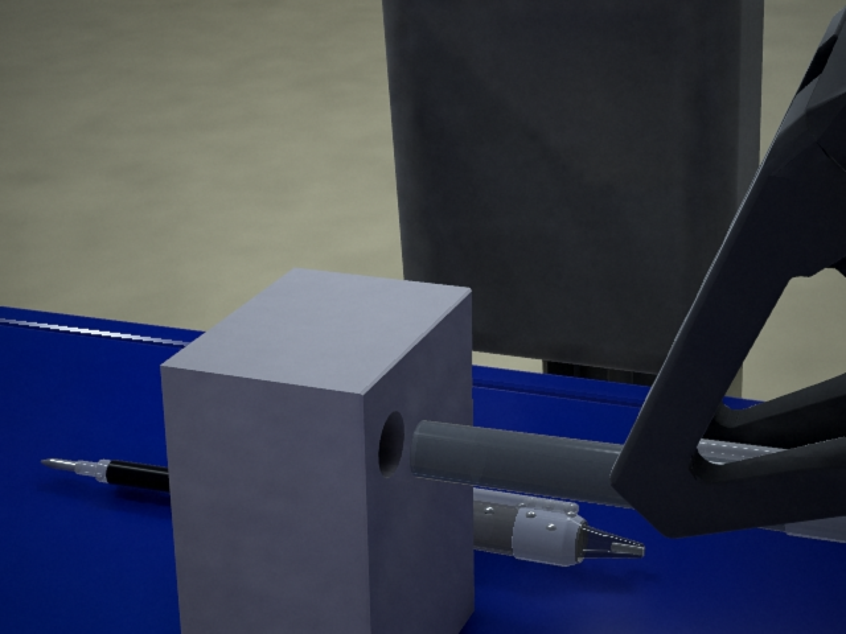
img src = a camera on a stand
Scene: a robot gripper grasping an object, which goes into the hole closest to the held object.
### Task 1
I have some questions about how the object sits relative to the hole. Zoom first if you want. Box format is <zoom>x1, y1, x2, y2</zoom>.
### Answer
<zoom>320, 260, 630, 570</zoom>
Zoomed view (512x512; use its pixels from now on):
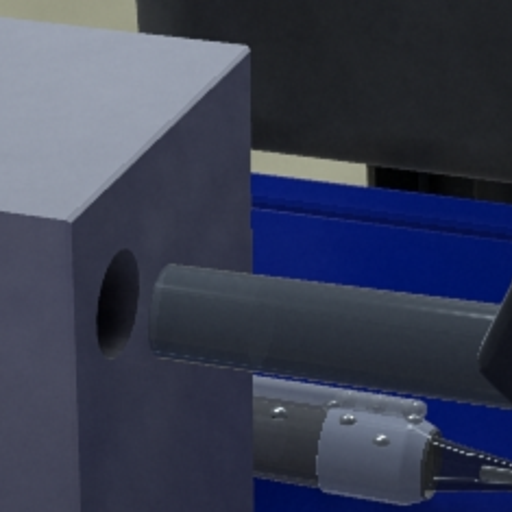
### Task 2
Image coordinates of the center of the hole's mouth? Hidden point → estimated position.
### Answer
(118, 304)
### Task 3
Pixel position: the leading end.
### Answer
(164, 311)
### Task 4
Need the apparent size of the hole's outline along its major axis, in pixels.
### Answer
112
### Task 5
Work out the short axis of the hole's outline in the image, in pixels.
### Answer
39
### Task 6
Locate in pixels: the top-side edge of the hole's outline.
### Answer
(126, 248)
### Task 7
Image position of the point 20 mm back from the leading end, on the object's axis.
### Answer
(347, 335)
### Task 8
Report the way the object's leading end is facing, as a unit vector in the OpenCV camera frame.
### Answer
[-0.94, -0.10, 0.34]
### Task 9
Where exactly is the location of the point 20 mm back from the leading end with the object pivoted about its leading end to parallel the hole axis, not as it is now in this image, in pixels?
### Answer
(346, 338)
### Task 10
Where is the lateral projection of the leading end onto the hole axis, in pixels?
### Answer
(159, 310)
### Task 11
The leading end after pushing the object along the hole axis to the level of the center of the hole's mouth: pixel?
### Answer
(123, 304)
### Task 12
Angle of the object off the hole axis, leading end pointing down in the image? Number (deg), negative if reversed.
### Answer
1
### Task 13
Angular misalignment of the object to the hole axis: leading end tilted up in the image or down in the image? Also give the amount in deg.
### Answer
1 deg down
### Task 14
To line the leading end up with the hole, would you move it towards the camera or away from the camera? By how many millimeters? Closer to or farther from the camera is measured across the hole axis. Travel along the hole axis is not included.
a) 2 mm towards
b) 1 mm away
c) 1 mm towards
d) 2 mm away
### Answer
a
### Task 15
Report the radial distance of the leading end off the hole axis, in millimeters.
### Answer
2
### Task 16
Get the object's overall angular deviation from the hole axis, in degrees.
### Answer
1
